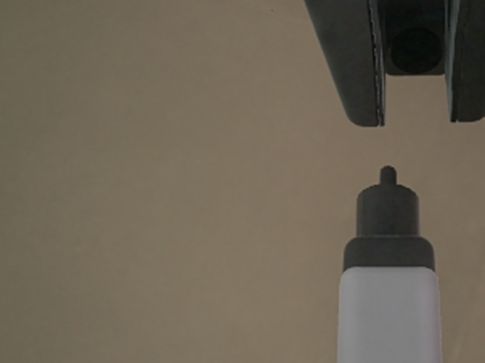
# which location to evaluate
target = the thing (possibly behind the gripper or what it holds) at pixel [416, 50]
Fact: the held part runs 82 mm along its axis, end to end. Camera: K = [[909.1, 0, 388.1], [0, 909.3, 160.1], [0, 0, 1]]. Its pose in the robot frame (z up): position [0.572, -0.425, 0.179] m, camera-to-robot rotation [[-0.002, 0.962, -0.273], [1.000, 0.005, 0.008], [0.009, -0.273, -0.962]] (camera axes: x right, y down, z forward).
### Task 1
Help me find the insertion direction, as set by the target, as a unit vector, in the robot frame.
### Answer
[-0.96, 0.00, -0.29]
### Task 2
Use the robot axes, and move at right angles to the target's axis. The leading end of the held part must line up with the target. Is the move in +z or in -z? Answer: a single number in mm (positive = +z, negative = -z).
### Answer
3.5
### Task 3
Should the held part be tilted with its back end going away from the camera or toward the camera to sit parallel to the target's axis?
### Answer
away
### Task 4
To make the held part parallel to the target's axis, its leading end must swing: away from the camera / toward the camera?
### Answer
toward
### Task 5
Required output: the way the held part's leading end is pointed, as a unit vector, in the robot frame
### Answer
[-0.91, 0.00, -0.40]
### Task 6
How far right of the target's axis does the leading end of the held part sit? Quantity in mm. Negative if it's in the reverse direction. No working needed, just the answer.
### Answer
-4.7
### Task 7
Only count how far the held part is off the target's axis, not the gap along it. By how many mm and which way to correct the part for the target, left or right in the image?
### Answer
4.7 mm right
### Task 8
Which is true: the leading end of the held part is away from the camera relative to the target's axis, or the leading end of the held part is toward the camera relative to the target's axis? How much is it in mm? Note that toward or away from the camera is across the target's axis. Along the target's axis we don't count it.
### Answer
away, 3.5 mm
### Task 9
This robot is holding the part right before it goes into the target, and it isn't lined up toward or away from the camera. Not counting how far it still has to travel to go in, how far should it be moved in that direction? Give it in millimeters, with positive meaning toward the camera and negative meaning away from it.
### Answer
+3.5 mm
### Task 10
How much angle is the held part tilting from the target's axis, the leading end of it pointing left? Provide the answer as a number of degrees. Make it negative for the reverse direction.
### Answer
0
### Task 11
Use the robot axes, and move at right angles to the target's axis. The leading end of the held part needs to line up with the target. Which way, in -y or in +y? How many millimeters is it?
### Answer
+y, 4.6 mm
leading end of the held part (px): [387, 167]
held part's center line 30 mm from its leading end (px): [389, 342]
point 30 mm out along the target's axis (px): [420, 211]
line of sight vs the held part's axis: 51 degrees
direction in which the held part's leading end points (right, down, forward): [-0.01, -0.77, 0.64]
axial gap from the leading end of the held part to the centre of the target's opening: 20.2 mm
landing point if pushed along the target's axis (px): [387, 64]
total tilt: 7 degrees
